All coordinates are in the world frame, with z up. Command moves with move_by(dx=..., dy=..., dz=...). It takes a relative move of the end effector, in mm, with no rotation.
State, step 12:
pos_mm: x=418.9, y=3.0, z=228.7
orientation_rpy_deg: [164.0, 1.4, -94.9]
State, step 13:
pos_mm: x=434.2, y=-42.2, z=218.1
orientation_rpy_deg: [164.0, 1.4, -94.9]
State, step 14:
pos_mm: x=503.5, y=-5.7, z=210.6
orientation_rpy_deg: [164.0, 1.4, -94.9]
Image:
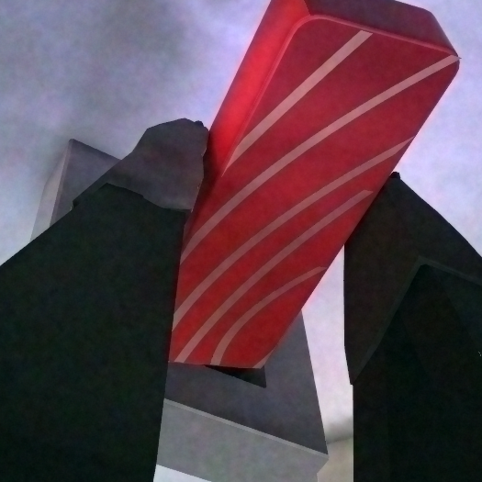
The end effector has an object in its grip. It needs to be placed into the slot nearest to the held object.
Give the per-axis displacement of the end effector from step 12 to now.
x=84.6, y=-8.7, z=-18.1
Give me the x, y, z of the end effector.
x=503.5, y=-5.7, z=210.6
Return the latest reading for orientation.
[164.0, 1.4, -94.9]
